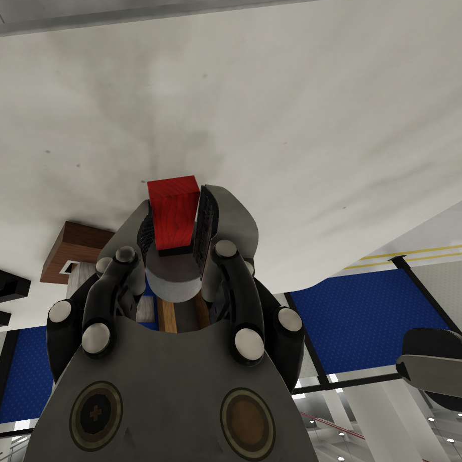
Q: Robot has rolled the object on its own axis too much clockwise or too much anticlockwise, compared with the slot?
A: anticlockwise

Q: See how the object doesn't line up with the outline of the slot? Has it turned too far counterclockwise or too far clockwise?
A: counterclockwise

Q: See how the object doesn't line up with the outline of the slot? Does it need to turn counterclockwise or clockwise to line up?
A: clockwise

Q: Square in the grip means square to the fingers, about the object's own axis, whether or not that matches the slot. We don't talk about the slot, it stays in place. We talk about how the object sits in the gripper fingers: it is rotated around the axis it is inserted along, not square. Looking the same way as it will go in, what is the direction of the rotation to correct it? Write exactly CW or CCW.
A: CW

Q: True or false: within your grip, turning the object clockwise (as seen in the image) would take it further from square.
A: False

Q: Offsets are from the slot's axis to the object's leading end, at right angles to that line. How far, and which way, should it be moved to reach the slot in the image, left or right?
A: 3.8 mm right

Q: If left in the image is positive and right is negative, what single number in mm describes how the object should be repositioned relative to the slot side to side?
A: -3.8 mm
